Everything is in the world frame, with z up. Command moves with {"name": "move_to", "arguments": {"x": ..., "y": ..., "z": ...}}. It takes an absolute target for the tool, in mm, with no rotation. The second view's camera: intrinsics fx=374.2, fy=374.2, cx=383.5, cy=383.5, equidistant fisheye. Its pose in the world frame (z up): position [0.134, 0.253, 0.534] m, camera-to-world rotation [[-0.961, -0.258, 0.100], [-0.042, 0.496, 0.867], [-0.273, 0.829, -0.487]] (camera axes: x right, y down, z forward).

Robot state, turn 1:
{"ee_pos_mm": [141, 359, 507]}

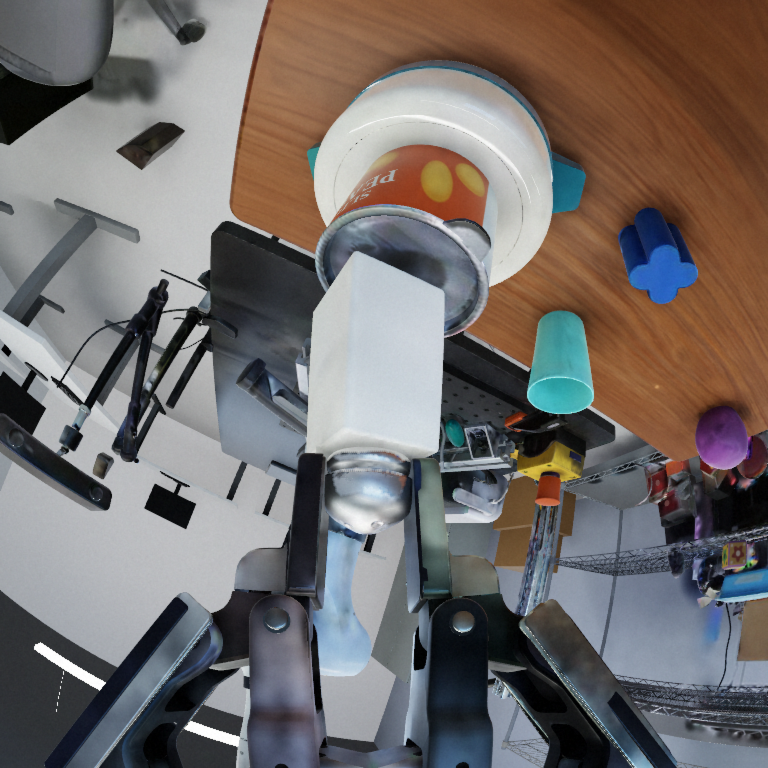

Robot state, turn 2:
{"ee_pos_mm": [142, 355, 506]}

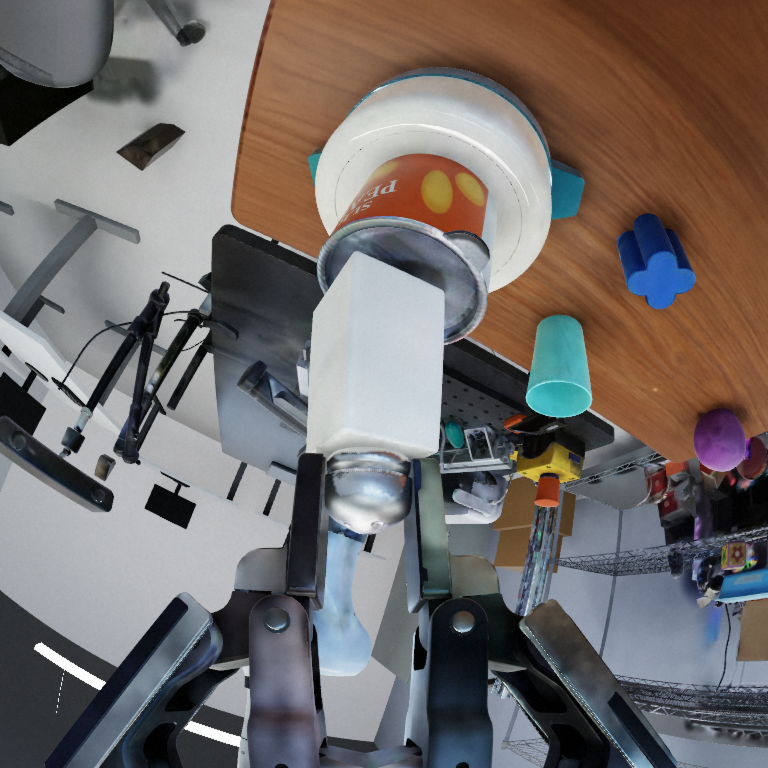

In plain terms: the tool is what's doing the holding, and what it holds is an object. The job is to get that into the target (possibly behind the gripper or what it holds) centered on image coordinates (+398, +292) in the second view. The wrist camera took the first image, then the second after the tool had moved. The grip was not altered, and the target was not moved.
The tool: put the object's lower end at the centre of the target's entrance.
{"name": "move_to", "arguments": {"x": 135, "y": 355, "z": 500}}

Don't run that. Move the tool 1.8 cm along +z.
{"name": "move_to", "arguments": {"x": 142, "y": 355, "z": 524}}

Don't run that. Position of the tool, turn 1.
[141, 359, 507]
